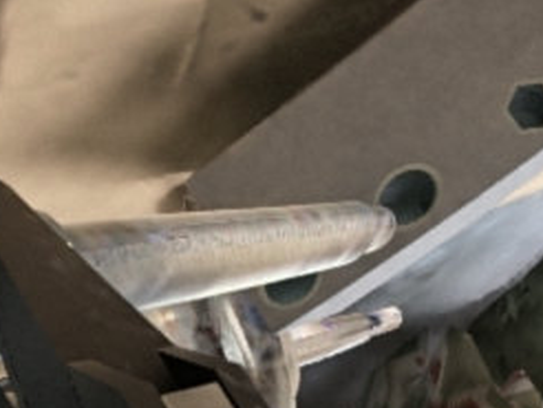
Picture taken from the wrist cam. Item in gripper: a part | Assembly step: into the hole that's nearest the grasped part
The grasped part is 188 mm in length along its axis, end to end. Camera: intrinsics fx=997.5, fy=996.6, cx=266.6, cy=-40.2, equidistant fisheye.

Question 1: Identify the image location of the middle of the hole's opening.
(407, 197)
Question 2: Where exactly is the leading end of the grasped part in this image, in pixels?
(371, 229)
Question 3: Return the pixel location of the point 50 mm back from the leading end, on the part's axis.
(269, 246)
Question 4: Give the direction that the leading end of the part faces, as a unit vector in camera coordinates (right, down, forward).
[0.45, 0.18, 0.87]
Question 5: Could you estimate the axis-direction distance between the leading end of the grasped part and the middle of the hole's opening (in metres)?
0.037 m
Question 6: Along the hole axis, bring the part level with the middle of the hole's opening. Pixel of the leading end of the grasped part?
(420, 219)
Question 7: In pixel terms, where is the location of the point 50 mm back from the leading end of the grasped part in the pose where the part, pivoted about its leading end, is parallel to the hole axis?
(273, 247)
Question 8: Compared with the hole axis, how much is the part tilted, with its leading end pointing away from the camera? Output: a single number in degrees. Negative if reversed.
-1
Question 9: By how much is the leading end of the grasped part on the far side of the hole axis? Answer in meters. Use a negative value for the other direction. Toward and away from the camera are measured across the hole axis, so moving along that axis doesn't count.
-0.003
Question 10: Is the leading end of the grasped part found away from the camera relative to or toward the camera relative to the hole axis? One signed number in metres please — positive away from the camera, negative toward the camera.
-0.003
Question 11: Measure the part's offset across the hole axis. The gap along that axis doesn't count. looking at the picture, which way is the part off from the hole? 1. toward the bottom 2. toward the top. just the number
1
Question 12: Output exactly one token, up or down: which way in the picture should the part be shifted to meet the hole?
up
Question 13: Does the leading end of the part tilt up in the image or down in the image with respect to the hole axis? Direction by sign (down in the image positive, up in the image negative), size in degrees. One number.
0
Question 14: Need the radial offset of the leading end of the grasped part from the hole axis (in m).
0.007 m
